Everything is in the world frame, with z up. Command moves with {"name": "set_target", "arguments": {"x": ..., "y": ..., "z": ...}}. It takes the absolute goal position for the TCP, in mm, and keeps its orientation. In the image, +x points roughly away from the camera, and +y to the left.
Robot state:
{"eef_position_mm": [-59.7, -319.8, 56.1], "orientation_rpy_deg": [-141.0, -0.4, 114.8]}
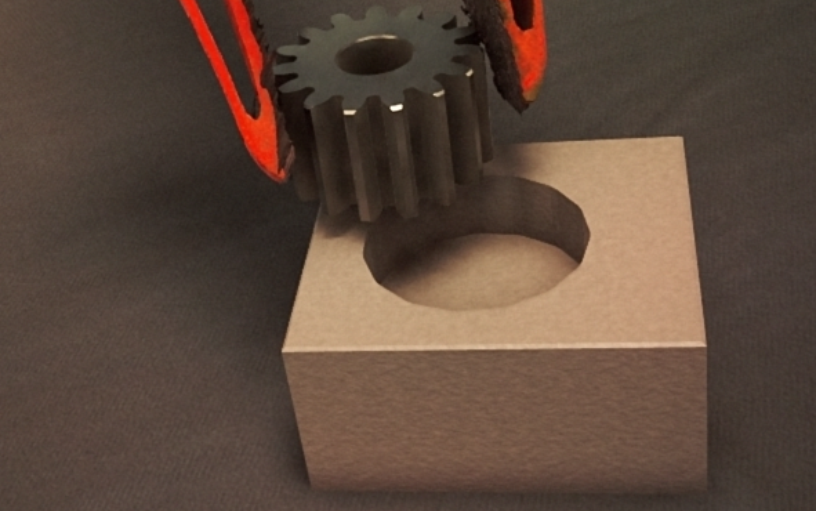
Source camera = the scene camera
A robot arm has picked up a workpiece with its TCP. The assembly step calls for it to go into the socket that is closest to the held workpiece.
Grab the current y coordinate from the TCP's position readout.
-319.8
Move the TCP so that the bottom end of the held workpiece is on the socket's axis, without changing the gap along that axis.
{"name": "set_target", "arguments": {"x": -78.3, "y": -337.8, "z": 56.1}}
